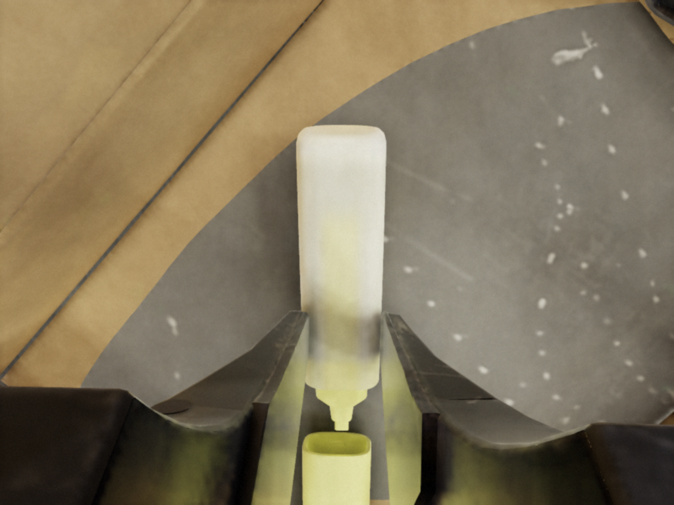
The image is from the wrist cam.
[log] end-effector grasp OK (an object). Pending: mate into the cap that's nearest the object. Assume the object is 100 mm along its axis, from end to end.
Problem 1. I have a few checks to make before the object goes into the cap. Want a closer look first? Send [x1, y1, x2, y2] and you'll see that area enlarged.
[230, 305, 430, 505]
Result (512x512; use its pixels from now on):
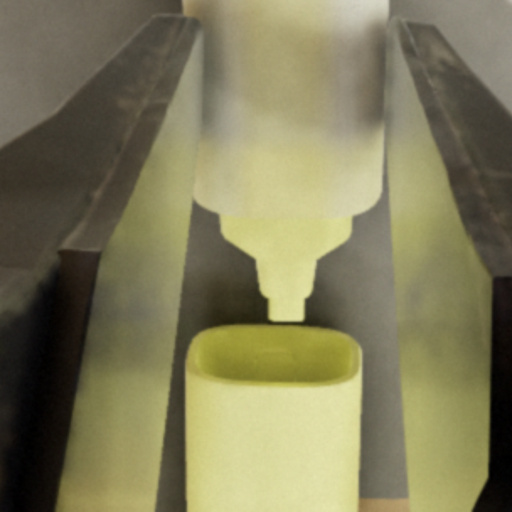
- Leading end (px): (286, 318)
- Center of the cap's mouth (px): (274, 354)
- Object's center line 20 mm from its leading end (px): (286, 196)
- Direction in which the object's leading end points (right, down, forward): [0.00, 0.91, 0.42]
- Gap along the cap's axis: 8 mm
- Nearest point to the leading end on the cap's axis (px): (274, 302)
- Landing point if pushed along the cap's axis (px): (285, 371)

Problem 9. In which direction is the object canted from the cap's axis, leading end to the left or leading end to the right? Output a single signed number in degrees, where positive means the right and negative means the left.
1

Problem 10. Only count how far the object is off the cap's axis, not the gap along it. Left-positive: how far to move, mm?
2 mm

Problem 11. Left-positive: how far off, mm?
-2 mm

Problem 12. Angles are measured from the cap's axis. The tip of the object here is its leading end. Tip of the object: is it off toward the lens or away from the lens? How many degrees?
Away from the lens, 16°

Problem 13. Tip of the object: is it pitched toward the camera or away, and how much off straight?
Away, 16°

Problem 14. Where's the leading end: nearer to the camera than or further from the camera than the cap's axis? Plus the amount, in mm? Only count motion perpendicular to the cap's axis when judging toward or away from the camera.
4 mm nearer

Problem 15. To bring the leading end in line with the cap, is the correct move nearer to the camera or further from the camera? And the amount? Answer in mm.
4 mm further
